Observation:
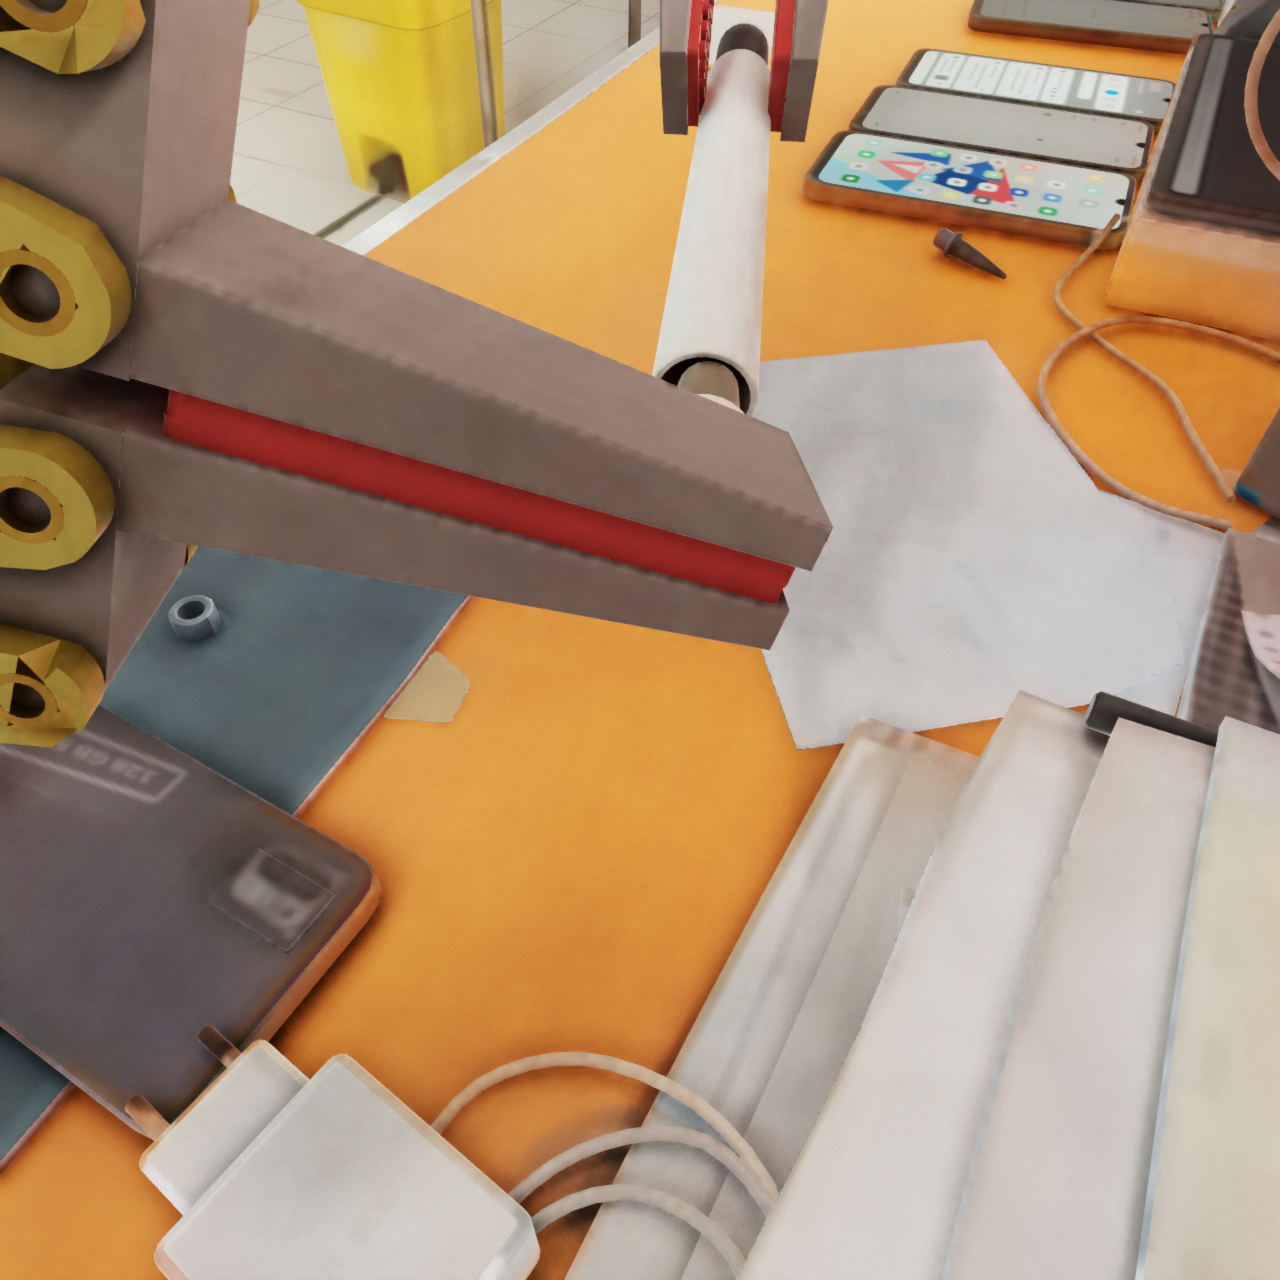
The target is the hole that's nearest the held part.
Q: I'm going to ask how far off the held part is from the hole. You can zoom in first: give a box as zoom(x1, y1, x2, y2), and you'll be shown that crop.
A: zoom(590, 270, 830, 510)
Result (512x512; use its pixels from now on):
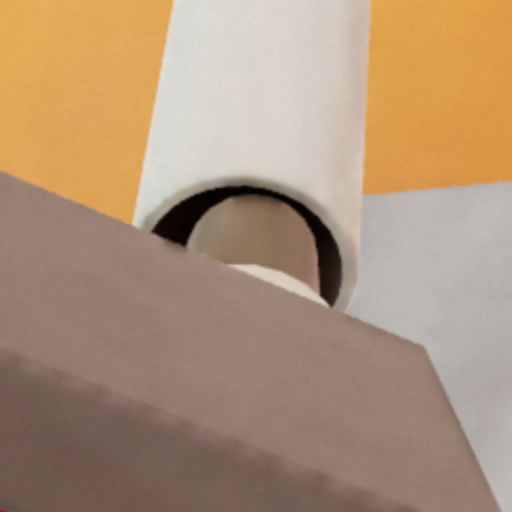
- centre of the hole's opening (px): (241, 274)
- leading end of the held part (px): (251, 256)
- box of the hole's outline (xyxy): [142, 187, 342, 354]
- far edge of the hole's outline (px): (232, 354)
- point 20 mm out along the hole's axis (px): (216, 478)
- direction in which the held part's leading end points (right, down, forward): [0.10, -0.55, 0.83]
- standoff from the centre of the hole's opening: 2.6 mm
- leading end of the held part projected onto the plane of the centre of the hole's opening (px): (254, 232)

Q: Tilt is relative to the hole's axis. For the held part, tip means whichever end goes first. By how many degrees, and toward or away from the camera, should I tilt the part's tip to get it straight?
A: 16 degrees, toward the camera.

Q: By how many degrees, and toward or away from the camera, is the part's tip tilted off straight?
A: 16 degrees, away from the camera.

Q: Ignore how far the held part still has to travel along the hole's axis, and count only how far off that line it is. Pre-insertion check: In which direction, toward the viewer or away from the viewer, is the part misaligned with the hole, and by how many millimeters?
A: Toward the viewer, 3.3 mm

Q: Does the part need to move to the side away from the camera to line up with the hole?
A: Yes
